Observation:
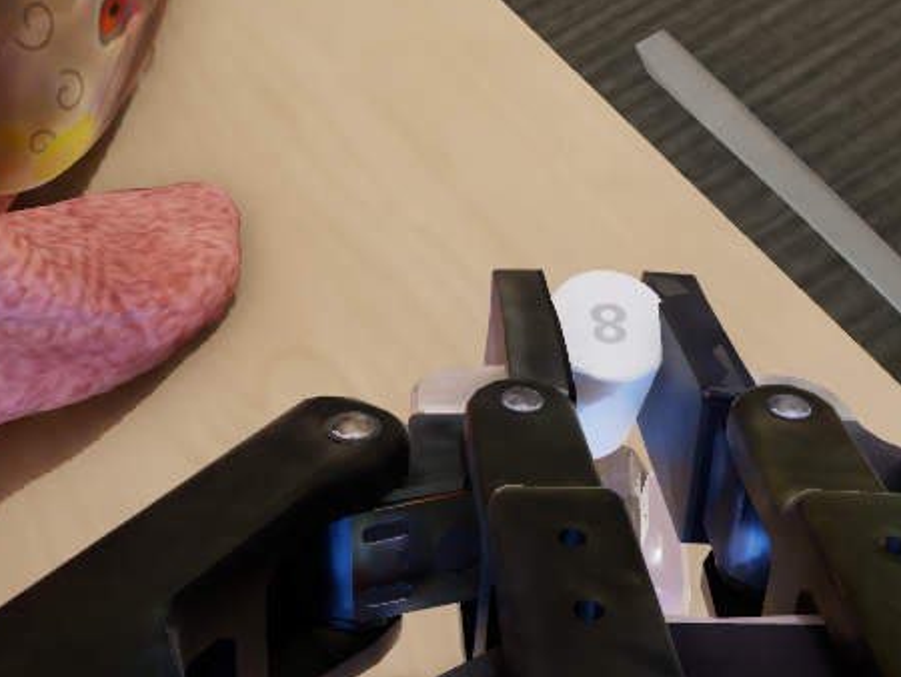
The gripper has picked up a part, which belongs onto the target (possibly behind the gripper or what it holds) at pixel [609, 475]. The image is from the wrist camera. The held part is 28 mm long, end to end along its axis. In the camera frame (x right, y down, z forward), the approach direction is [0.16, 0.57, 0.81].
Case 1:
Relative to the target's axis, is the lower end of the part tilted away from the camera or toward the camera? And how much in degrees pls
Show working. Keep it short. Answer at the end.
Lower end at [576, 406]
20 mm back along its center line: [599, 348]
If it were straight, that would be at [568, 339]
The difference has a component of 10.5 px toward the camera
At about 6.16 px/mm, that's 10.5 / 6.16 = 1.7 mm
Its back end leans asin(1.7 / 20) = 5° that way, so its lower end points away from the camera
Final answer: away, 5°
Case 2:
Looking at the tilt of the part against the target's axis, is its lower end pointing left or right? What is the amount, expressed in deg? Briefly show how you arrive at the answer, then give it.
Lower end at [576, 406]
20 mm back along its center line: [599, 348]
If it were straight, that would be at [568, 339]
The difference has a component of 29.4 px right
At about 7.23 px/mm, that's 29.4 / 7.23 = 4.1 mm
Its back end leans asin(4.1 / 20) = 12° that way, so its lower end points left
Final answer: left, 12°
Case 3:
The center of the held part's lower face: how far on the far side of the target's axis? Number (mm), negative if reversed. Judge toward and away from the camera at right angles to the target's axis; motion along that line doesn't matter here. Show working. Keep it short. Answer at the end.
Lower end at [576, 406], target at [609, 475]
Gap along the axis ≈ 31.9 mm
Pushed straight on, it lands at [587, 491]
Its miss has a component of 14.5 px toward the camera
Scale that way ≈ 5.27 px/mm
Offset = 14.5 / 5.27 = 2.8 mm
Final answer: -2.8
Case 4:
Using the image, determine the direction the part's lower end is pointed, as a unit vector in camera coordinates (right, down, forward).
[-0.04, 0.51, 0.86]
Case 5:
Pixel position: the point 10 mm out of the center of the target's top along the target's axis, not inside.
[607, 450]
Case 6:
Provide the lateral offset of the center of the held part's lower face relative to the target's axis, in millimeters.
5.0 mm
